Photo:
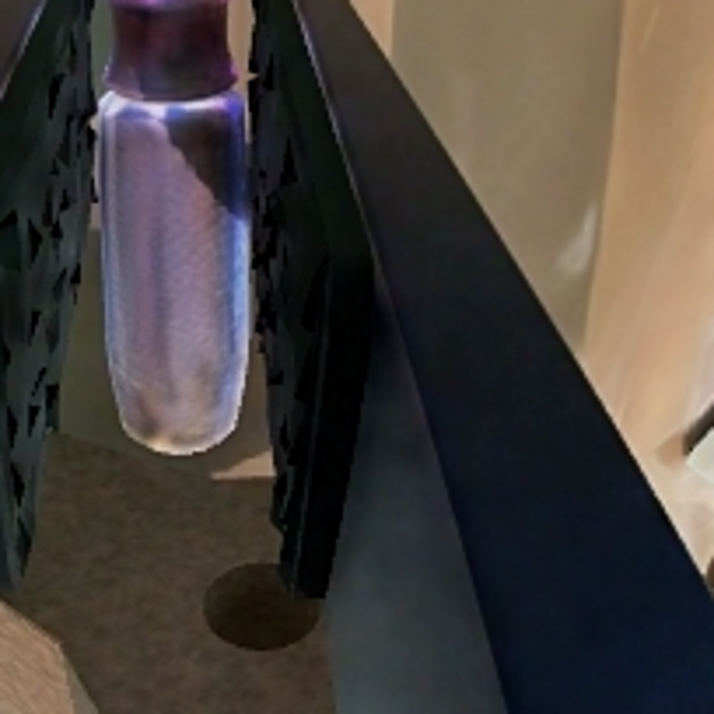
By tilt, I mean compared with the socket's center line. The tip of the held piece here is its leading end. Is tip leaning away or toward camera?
toward

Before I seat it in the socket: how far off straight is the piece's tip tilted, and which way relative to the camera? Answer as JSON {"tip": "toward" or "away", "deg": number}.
{"tip": "toward", "deg": 7}

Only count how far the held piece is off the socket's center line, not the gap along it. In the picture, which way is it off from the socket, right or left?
left

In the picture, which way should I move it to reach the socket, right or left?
right
